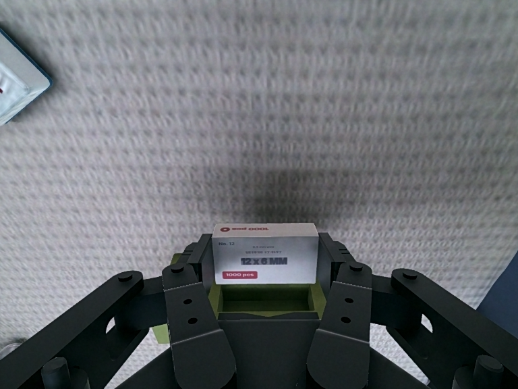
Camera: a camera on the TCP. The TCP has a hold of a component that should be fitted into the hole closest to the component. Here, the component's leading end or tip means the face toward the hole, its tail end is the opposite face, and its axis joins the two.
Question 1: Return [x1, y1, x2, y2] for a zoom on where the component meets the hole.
[170, 190, 350, 370]
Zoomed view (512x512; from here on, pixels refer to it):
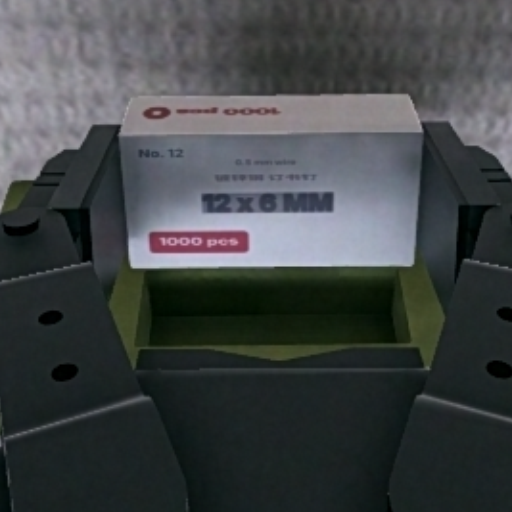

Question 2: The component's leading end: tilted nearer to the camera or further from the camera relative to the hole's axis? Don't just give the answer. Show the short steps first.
If it were straight, the component would be seen about 40° from end-on
It's seen about 52° from end-on
Its tail end leans 52 - 40 = 12° further from the camera, so its leading end points nearer to the camera
Final answer: Nearer

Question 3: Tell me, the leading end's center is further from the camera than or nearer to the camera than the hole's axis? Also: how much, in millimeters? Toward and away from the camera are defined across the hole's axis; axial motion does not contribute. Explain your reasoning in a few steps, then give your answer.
Leading end at x=271, y=243, hole at x=271, y=305
Gap along the axis ≈ 27.3 mm
Pushed straight in, it lands at x=272, y=325
Its miss has a component of 20.8 px nearer to the camera
Scale that way ≈ 3.89 px/mm
Offset = 20.8 / 3.89 = 5.3 mm
Final answer: Nearer, 5.3 mm

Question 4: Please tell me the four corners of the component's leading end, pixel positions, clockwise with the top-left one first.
x=140, y=221, x=401, y=219, x=414, y=267, x=129, y=269

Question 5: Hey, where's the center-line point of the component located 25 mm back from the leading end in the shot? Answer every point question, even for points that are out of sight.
x=270, y=135

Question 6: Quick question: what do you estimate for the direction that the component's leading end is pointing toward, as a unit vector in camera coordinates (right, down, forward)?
[0.01, 0.93, 0.37]

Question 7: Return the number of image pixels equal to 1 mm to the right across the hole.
4.4

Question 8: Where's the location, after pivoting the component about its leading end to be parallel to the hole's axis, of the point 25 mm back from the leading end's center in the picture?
x=269, y=152
